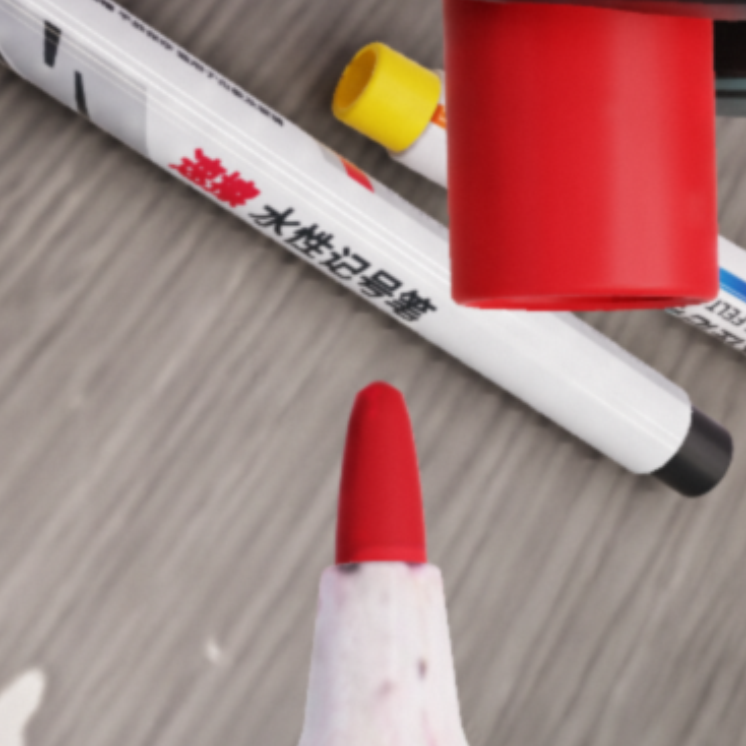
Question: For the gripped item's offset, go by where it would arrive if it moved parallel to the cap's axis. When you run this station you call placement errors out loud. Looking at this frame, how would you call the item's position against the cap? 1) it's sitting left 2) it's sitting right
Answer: 1
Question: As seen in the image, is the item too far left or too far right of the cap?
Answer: Too far left
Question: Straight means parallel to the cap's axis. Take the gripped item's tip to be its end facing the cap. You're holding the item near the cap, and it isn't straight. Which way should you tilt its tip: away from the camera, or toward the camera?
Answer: toward
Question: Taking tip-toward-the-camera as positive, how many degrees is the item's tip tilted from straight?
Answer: -12 degrees
